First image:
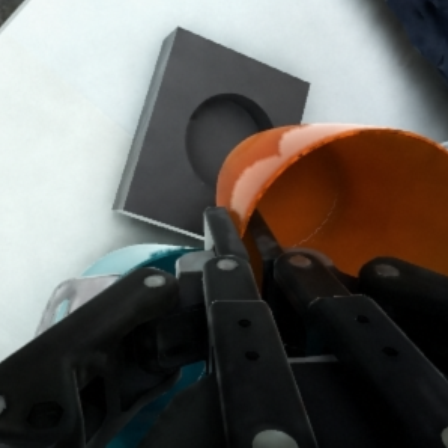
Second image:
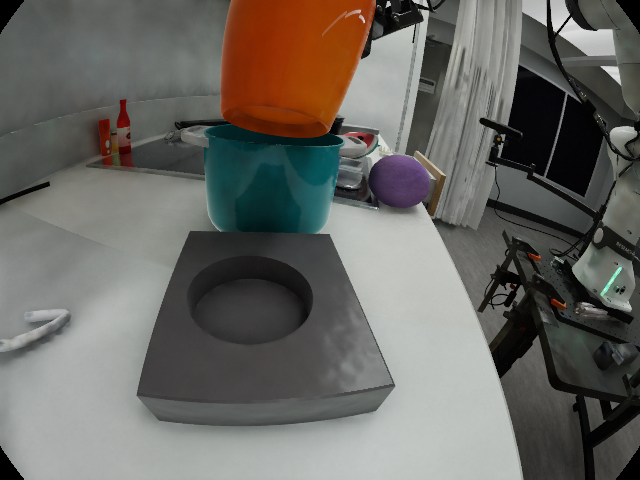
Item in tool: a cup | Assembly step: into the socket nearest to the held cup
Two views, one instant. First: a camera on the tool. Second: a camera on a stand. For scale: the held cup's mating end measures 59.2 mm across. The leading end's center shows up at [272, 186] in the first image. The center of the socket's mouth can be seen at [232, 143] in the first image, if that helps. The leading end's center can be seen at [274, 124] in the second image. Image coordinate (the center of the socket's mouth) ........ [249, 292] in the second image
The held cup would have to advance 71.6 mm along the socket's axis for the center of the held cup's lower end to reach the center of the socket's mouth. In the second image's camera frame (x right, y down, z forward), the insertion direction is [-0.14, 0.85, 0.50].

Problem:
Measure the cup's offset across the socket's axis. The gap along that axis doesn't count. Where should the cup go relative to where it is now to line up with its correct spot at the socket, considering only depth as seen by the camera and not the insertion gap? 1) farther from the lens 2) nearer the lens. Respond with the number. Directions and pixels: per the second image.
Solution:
2
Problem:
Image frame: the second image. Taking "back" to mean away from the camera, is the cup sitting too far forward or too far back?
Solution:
too far back
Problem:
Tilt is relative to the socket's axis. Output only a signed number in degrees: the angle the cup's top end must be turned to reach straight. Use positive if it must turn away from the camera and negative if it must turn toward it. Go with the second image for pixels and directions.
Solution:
-21
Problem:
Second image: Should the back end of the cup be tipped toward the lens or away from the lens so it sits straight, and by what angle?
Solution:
Toward the lens, 21°
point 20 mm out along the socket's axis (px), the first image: [249, 138]
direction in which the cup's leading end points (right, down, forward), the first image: [-0.07, -0.22, 0.97]
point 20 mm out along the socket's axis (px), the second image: [248, 257]
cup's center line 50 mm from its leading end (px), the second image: [294, 37]
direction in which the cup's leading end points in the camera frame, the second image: [-0.16, 0.98, 0.15]
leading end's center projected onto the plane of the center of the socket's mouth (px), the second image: [265, 253]
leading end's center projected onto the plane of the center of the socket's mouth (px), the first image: [204, 191]
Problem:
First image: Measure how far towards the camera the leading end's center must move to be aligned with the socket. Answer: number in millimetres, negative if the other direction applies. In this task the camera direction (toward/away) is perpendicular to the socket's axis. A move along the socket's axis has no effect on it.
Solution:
-23.3
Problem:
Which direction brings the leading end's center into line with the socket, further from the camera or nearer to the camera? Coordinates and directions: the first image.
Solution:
further
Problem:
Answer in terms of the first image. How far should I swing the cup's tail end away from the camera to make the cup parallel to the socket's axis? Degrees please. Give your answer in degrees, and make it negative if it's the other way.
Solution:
+15
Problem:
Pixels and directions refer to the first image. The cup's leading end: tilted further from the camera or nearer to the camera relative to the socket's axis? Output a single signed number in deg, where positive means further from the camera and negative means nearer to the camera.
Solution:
+15
